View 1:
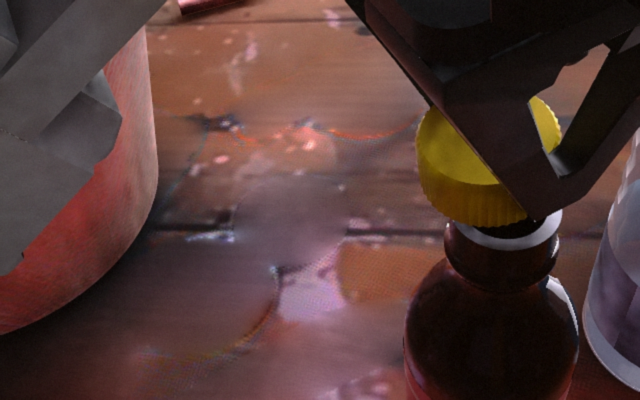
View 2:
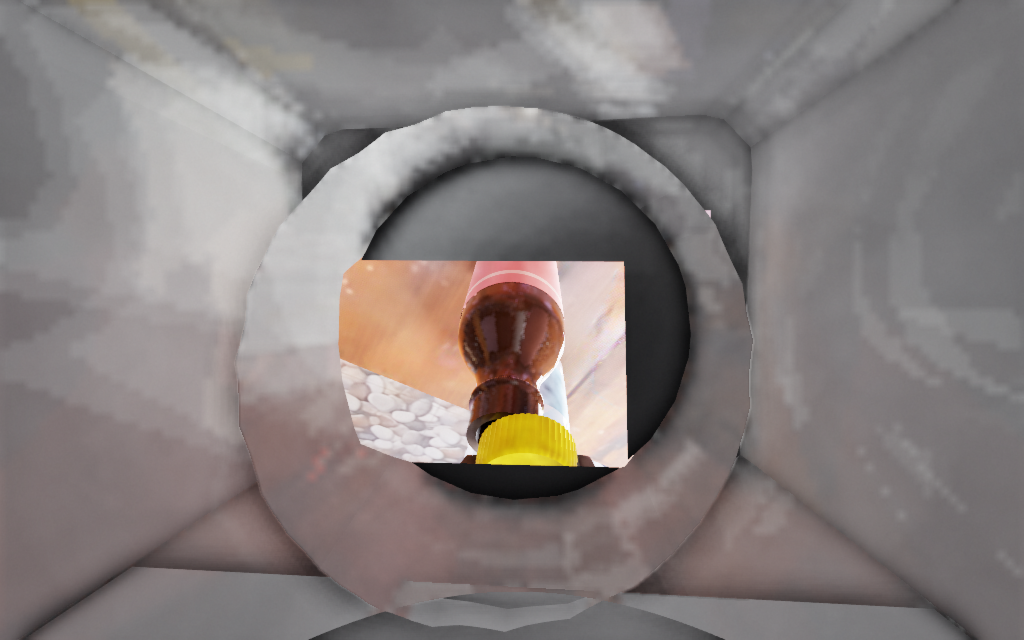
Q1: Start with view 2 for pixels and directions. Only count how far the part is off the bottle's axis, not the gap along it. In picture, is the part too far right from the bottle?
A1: Yes
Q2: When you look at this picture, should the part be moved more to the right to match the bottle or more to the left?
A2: left
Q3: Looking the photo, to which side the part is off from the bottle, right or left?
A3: Right
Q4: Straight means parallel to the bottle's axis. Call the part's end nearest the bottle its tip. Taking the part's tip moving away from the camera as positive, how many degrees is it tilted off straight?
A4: 6°
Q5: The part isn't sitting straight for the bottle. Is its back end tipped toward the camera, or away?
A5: Toward
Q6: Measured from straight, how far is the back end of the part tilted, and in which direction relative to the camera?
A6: 6°, toward the camera
